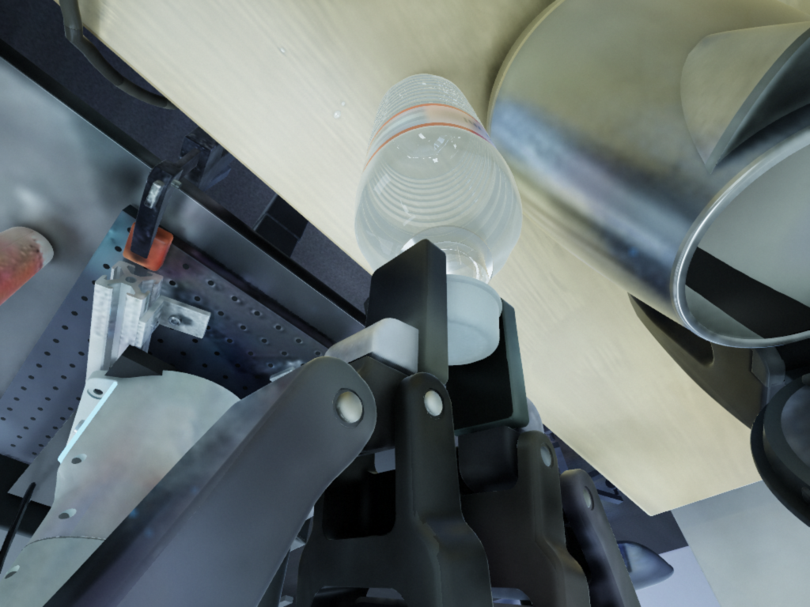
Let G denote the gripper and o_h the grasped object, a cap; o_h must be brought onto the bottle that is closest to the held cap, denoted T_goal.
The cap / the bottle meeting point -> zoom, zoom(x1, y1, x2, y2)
zoom(390, 230, 540, 380)
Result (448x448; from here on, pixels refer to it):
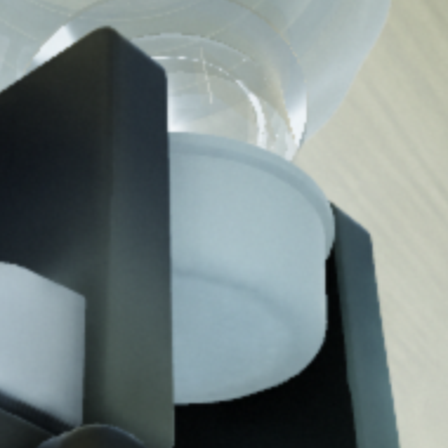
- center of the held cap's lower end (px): (174, 227)
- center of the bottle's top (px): (169, 186)
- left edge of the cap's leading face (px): (23, 231)
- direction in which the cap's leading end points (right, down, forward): [0.08, -0.82, 0.56]
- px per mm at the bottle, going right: 10.4
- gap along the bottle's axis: 5.3 mm
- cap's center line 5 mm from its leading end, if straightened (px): (179, 261)
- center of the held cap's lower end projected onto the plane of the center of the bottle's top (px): (169, 193)

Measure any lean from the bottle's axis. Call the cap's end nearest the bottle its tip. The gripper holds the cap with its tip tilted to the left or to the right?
The tip is tilted to the right.

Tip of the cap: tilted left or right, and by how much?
Right by 8°

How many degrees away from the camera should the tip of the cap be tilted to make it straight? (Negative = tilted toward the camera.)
17°

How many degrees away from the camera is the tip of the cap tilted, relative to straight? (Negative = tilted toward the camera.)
-17°

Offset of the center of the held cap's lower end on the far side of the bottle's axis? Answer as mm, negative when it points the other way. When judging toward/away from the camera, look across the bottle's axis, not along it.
0.8

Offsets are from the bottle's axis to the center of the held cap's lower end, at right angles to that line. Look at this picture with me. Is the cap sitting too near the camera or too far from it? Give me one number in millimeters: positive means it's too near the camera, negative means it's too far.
-0.8 mm
